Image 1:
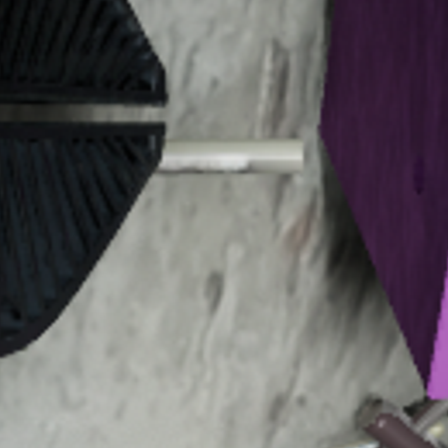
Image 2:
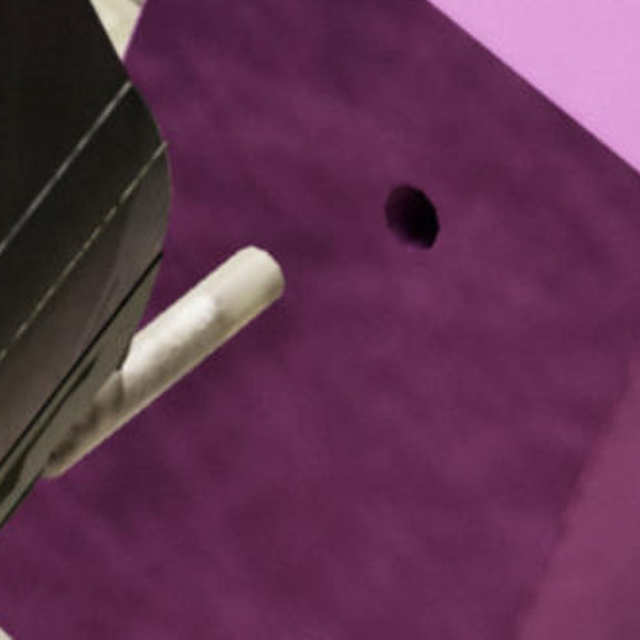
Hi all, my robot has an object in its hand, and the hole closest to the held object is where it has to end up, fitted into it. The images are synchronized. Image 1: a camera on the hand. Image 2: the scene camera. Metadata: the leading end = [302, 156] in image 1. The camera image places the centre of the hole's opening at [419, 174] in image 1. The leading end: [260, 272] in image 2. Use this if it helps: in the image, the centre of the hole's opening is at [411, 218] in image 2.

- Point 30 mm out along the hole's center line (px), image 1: [201, 173]
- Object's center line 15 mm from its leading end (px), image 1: [189, 157]
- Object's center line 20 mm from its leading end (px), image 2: [107, 395]
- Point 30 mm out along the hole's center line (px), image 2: [175, 331]
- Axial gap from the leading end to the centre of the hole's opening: 16.6 mm
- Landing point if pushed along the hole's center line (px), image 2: [389, 211]
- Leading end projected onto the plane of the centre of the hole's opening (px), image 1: [419, 157]

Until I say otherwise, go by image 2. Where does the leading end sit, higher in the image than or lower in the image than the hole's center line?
Higher

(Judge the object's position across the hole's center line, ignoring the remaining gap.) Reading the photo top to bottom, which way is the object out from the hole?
Toward the top

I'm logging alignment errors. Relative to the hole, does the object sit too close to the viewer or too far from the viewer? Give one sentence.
It sits too far from the viewer.

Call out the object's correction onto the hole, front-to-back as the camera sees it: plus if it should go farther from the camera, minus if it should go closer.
-2.0 mm

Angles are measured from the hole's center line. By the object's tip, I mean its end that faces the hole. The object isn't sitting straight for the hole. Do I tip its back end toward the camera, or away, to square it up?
Toward

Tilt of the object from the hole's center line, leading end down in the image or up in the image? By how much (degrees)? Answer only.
Up, 10 degrees
